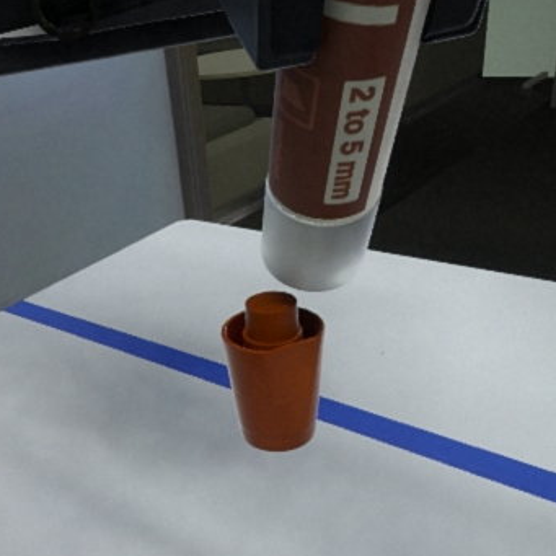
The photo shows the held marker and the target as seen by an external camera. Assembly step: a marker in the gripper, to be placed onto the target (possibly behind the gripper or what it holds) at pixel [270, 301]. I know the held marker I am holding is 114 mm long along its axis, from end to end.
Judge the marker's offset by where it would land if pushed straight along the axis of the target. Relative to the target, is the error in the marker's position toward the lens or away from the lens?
Away from the lens
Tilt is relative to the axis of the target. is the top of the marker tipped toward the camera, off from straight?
yes
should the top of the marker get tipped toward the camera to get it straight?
no
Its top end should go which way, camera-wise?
Away from the camera.
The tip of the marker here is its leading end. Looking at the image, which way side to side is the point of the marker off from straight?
Left
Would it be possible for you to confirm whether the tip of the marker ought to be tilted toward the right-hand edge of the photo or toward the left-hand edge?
It ought to be tilted toward the right-hand edge.
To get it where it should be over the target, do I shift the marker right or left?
left
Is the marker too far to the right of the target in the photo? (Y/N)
Y
